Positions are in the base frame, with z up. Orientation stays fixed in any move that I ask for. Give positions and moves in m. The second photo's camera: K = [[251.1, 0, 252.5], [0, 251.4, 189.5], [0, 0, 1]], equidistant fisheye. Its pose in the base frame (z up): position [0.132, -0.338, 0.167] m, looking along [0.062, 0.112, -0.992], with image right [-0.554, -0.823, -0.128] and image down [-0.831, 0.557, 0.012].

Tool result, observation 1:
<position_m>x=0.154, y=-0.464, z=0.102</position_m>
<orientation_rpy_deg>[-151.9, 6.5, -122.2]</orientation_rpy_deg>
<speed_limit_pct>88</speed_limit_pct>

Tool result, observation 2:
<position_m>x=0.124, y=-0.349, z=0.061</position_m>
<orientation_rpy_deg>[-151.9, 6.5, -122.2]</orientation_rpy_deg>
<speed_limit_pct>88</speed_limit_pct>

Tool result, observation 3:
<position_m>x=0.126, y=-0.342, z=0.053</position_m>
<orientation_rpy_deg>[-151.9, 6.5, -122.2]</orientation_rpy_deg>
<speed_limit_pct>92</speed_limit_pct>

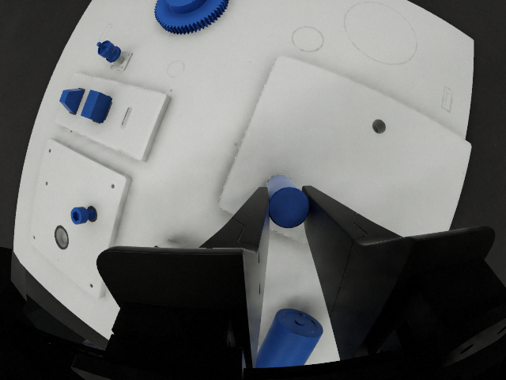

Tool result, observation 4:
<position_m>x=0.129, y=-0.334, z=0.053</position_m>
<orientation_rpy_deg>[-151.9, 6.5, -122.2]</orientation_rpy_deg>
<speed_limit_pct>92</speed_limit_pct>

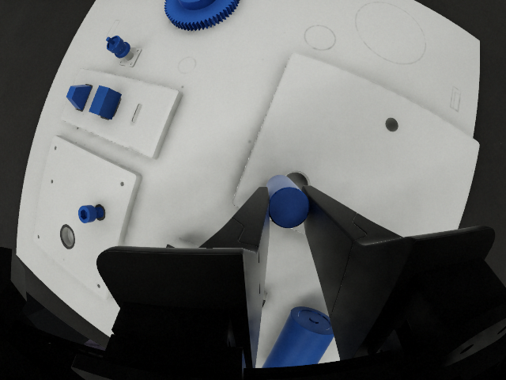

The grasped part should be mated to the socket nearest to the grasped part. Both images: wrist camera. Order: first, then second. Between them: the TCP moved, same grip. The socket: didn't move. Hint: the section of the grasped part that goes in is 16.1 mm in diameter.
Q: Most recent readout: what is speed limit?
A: 92%
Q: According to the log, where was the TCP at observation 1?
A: x=0.154, y=-0.464, z=0.102
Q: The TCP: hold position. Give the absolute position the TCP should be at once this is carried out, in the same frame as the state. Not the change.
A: x=0.129, y=-0.334, z=0.053
